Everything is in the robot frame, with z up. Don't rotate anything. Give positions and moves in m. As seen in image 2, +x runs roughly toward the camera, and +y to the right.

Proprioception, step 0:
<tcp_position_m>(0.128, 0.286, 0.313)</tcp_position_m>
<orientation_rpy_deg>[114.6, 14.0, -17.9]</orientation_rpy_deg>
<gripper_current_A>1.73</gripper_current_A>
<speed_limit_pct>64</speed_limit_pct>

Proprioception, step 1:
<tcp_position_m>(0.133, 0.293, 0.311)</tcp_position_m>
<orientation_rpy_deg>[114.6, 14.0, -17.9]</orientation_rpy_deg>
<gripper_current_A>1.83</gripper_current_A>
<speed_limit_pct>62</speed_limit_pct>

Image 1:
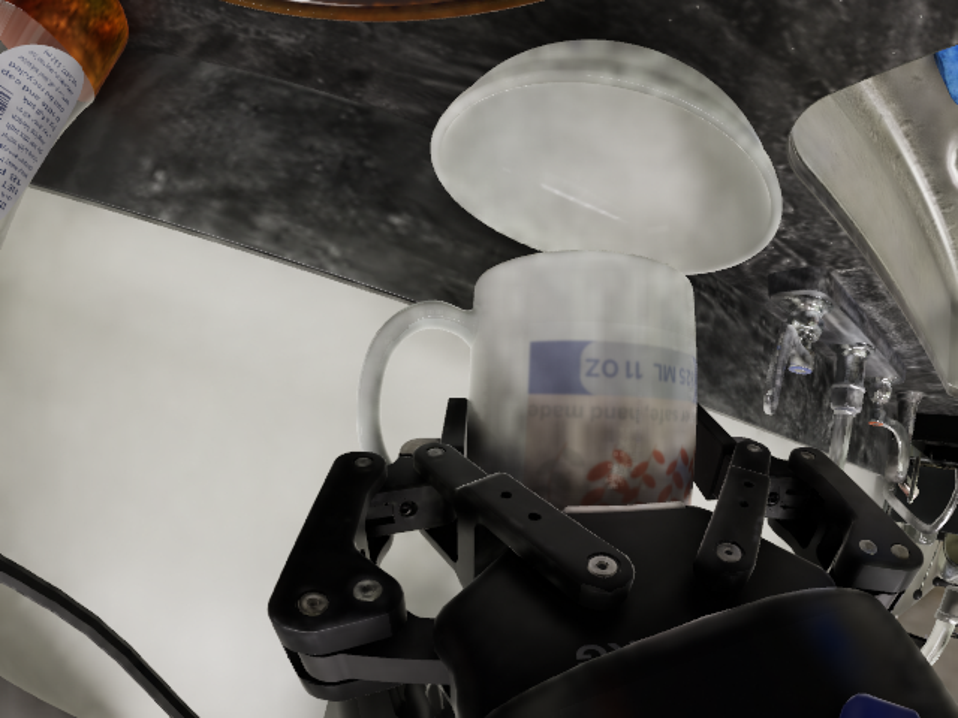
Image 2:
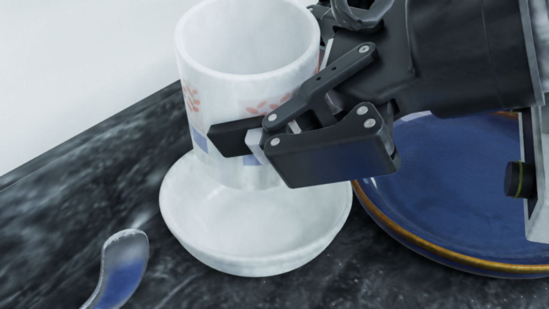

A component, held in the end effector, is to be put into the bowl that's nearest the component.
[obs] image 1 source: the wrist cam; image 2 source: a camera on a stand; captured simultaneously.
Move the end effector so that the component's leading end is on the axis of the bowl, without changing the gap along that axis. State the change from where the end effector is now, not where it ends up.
(0.000, 0.001, 0.000)
